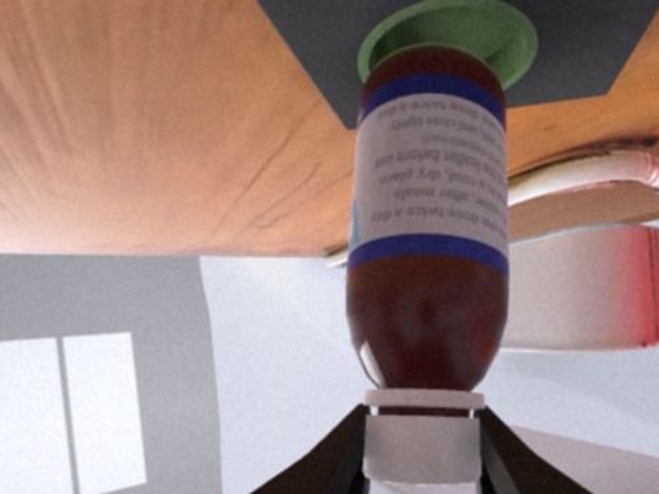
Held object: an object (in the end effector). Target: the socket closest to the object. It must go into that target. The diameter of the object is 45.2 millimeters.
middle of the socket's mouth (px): (446, 64)
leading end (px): (432, 100)
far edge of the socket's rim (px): (448, 104)
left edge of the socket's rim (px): (370, 74)
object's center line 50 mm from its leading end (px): (428, 249)
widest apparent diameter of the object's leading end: 138 px
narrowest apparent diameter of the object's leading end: 107 px
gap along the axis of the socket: 10.5 mm
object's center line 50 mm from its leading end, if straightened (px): (444, 260)
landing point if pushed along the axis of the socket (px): (430, 66)
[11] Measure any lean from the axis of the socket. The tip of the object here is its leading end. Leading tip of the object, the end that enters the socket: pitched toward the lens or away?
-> Away
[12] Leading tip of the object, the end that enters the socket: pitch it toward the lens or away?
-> Toward the lens
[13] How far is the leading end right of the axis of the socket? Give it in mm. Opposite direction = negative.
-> -5.1
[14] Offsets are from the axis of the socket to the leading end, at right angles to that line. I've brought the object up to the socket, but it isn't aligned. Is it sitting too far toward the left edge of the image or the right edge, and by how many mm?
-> The left edge, 5.1 mm
